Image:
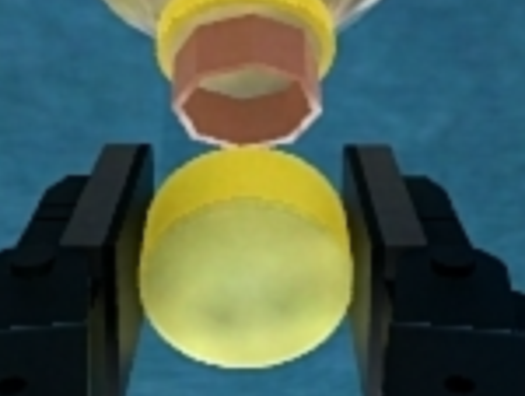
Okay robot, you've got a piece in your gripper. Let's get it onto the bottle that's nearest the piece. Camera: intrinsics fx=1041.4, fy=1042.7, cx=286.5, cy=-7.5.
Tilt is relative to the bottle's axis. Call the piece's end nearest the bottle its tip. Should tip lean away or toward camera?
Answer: toward
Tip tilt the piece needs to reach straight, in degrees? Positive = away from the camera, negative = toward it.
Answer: -23.5°
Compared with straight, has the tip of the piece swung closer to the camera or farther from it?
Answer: farther
